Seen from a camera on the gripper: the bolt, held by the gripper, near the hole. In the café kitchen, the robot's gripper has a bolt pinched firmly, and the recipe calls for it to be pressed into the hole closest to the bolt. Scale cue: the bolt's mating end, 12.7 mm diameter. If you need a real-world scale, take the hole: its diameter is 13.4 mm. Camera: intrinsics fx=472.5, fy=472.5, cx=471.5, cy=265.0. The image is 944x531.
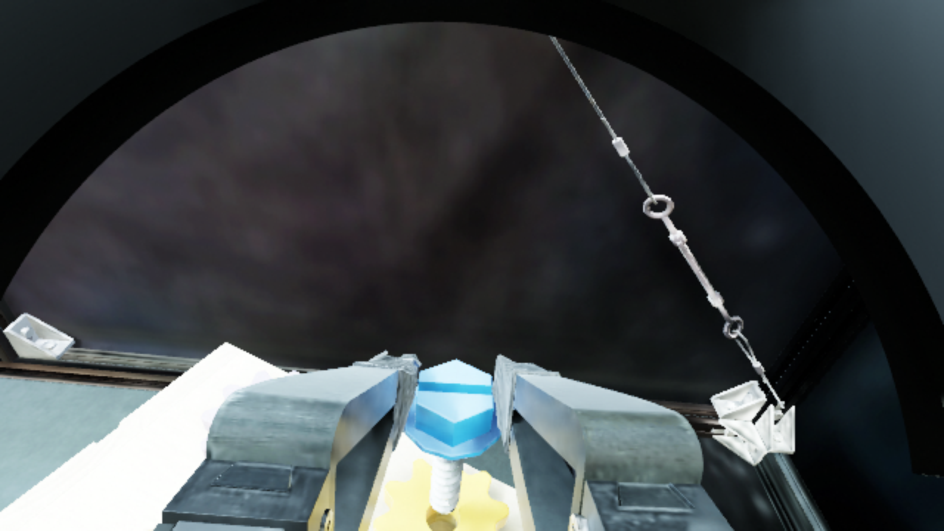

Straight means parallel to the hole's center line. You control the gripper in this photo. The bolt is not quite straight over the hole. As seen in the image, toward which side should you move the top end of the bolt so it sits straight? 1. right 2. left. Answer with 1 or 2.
1
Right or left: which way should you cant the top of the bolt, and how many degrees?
Right, 2 degrees
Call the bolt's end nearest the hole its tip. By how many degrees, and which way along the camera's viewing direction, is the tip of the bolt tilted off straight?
5° toward the camera
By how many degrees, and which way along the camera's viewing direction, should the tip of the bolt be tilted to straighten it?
5° away from the camera
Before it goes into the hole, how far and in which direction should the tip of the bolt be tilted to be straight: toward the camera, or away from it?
5° away from the camera
